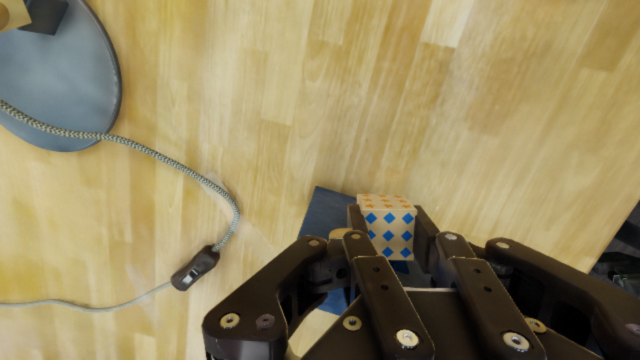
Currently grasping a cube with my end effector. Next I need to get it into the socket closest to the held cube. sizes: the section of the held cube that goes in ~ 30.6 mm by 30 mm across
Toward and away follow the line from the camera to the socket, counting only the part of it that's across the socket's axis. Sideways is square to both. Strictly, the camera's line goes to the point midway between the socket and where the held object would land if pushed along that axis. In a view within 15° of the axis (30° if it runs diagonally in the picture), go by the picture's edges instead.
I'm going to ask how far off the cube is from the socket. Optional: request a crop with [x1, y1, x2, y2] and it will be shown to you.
[300, 180, 440, 320]
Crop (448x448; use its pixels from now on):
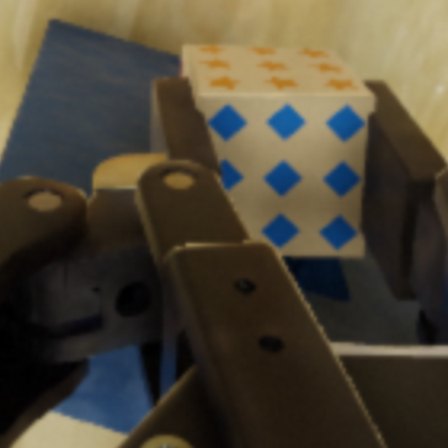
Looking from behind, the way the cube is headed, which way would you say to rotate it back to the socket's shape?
Clockwise.
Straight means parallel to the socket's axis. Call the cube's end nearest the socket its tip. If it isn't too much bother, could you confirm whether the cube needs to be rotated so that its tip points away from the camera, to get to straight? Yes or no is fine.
Yes
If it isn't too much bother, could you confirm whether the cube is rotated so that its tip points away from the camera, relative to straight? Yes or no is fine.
No
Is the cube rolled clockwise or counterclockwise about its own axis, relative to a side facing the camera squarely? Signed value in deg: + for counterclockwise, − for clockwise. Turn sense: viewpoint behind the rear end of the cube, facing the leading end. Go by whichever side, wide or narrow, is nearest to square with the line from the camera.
12
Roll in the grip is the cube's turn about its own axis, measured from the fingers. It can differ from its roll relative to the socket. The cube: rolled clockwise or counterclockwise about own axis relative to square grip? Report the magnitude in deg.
1° counterclockwise
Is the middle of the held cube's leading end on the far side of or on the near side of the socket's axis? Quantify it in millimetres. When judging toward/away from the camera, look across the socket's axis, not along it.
6.3 mm to the near side
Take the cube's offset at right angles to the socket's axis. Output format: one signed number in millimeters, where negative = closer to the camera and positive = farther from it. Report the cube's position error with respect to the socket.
-6.3
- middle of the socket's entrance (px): x=257, y=228
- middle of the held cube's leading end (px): x=261, y=221
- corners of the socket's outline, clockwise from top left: x=177, y=163, x=324, y=207, x=352, y=305, x=179, y=252
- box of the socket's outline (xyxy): [177, 163, 352, 305]
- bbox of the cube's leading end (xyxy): [175, 186, 364, 264]
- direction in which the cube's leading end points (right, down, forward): [-0.03, 0.98, 0.22]
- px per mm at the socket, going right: 5.3
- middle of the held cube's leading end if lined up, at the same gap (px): x=266, y=206
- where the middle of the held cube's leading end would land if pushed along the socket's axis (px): x=252, y=243
